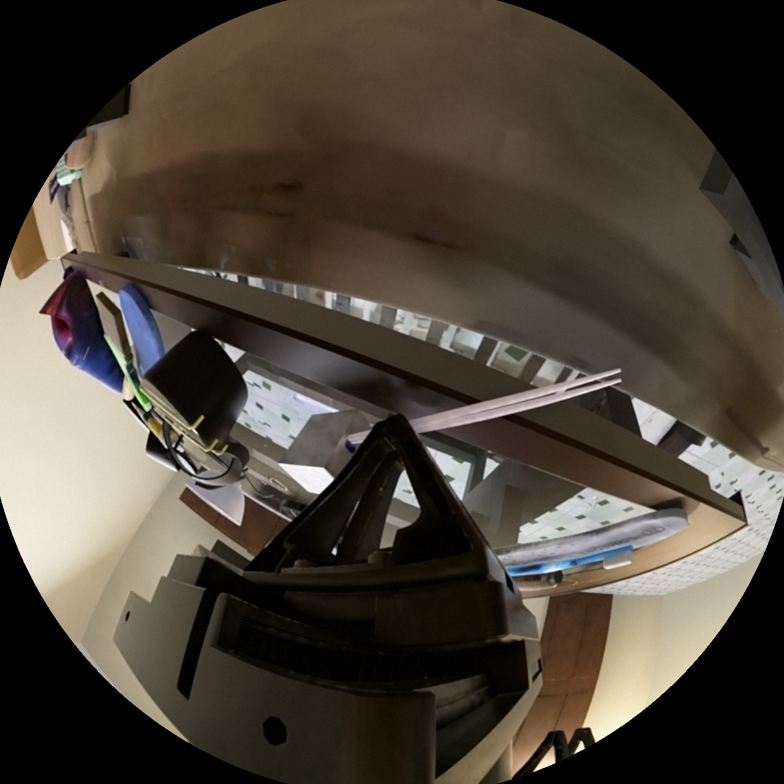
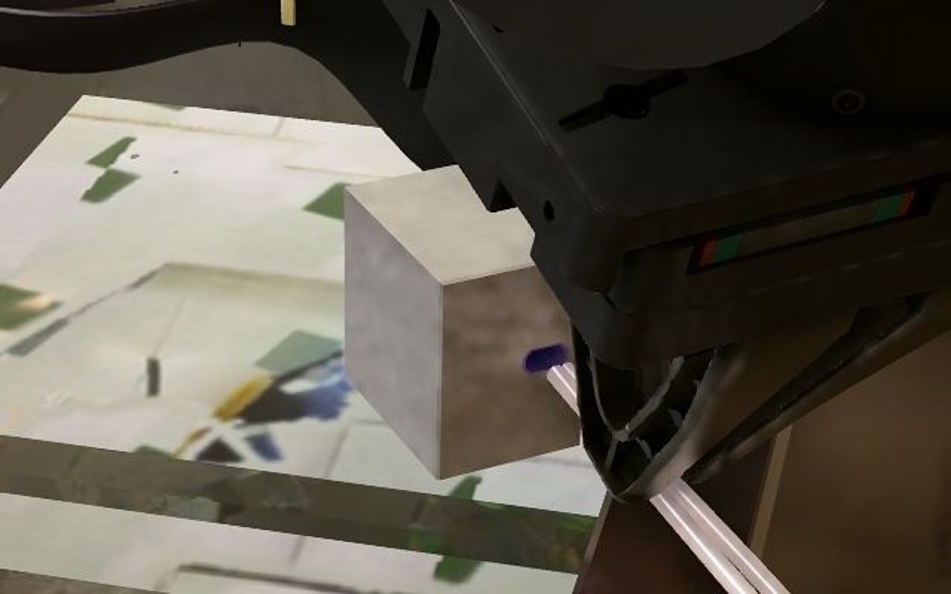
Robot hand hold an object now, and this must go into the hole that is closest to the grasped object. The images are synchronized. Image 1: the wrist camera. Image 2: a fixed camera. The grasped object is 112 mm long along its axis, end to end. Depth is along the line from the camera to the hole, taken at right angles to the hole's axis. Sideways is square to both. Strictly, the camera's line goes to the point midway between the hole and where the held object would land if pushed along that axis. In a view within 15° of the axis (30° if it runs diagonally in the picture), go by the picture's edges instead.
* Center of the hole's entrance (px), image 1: (350, 446)
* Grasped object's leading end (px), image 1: (351, 439)
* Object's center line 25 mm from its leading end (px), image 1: (397, 430)
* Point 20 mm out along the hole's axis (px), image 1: (385, 446)
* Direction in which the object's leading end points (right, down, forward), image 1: [-0.83, 0.24, 0.50]
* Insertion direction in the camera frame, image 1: [-0.82, 0.13, 0.56]
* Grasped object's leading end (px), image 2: (560, 371)
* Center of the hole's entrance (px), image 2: (545, 359)
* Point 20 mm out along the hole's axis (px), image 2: (607, 419)
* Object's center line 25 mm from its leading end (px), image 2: (643, 464)
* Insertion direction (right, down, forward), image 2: [-0.45, -0.44, 0.78]
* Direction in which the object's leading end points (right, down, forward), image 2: [-0.48, -0.54, 0.70]
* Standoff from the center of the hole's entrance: 1 mm
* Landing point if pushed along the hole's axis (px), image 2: (558, 369)
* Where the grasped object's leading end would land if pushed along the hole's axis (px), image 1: (350, 439)
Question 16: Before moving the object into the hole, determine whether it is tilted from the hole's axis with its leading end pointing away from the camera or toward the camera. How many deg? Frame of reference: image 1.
Toward, 2.9°
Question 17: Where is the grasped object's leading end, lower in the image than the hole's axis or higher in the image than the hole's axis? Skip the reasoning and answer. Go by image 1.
Higher
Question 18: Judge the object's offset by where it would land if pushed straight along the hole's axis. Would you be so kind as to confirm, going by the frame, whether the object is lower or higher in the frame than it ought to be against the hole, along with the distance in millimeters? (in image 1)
Higher, 3 mm
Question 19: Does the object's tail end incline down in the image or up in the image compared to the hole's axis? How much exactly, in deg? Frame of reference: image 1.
Up, 7.0°
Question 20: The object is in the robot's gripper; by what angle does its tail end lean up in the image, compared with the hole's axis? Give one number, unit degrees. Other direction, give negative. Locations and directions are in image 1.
7.0
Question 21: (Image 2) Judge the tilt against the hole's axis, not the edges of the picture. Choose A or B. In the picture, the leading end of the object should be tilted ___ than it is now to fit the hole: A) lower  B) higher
A
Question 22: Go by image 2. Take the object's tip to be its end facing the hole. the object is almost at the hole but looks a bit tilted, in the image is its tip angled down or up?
its tip is angled up.
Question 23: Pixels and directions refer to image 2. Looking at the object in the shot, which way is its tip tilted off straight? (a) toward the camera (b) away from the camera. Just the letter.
a
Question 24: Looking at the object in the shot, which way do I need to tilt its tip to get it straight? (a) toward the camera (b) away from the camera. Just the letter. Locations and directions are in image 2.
b
